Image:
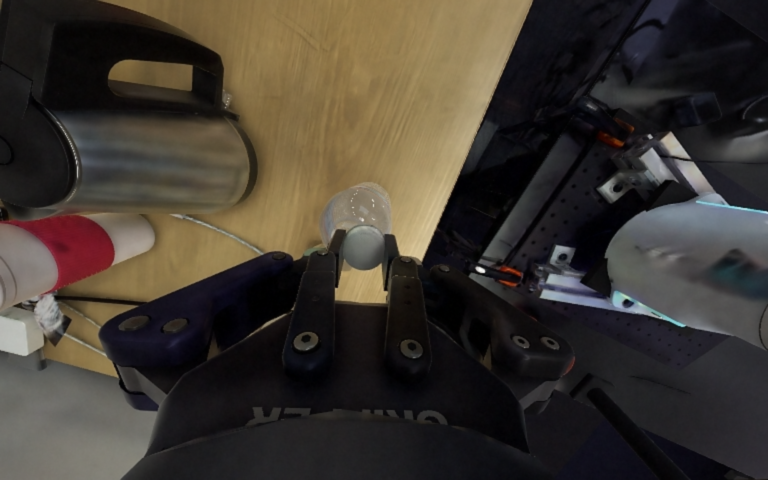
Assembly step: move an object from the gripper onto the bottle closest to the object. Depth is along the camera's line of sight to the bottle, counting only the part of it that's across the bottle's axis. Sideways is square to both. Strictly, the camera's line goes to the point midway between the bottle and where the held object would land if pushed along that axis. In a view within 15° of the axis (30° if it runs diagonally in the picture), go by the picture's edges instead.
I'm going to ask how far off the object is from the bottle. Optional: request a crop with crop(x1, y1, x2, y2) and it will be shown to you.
crop(310, 170, 450, 310)
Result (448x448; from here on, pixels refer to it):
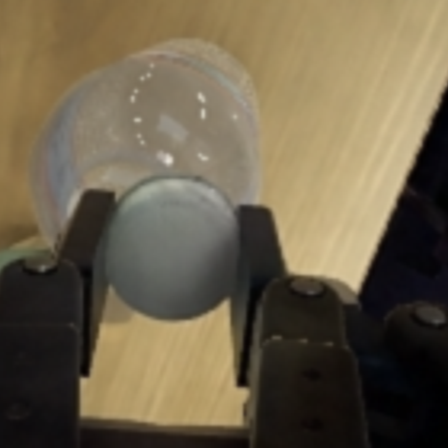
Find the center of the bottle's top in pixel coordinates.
(116,227)
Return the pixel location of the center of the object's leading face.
(174,238)
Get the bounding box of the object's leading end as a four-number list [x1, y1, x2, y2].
[104, 171, 243, 302]
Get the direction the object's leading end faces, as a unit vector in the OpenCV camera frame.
[-0.07, -0.31, 0.95]
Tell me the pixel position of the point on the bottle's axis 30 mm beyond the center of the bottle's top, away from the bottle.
(87,275)
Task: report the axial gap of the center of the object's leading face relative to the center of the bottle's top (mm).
6
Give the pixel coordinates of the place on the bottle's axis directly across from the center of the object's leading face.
(111,236)
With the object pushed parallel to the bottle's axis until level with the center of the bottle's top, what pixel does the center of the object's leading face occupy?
(177,230)
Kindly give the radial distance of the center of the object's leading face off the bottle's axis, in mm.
13
